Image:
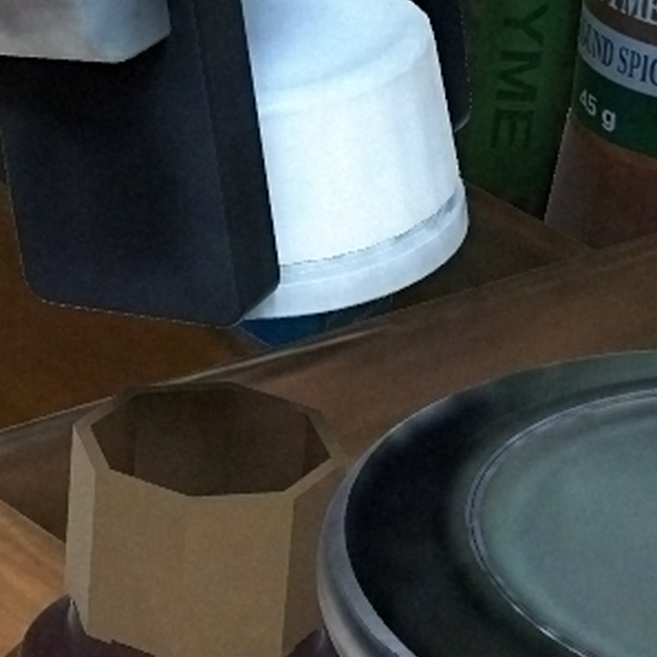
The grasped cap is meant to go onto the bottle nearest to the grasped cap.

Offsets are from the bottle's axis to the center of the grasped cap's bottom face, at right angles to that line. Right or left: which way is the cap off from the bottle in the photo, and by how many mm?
Right, 6.1 mm
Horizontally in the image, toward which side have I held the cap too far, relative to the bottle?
The right.
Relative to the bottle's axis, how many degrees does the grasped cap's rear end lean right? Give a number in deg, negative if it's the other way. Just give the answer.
-11
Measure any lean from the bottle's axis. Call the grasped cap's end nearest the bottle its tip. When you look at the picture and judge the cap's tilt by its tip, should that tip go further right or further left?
The tip should go further left.
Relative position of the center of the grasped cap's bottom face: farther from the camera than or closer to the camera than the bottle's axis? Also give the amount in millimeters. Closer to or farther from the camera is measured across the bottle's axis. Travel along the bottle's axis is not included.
closer, 2.8 mm
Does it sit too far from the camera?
No.
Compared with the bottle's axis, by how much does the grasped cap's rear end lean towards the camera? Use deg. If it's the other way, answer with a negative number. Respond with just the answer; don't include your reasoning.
1
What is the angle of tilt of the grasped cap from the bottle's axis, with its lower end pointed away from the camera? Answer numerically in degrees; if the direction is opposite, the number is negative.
1
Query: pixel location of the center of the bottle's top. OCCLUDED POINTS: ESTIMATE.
(210, 441)
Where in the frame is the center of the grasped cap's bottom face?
(295, 241)
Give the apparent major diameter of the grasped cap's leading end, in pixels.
347 px
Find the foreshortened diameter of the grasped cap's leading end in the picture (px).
146 px
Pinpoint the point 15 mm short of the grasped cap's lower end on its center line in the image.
(274, 82)
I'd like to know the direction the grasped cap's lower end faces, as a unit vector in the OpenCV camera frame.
[0.13, 0.87, 0.47]
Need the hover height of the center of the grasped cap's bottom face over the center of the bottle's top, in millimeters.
21.3 mm
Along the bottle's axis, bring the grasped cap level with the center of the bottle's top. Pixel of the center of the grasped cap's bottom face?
(277, 460)
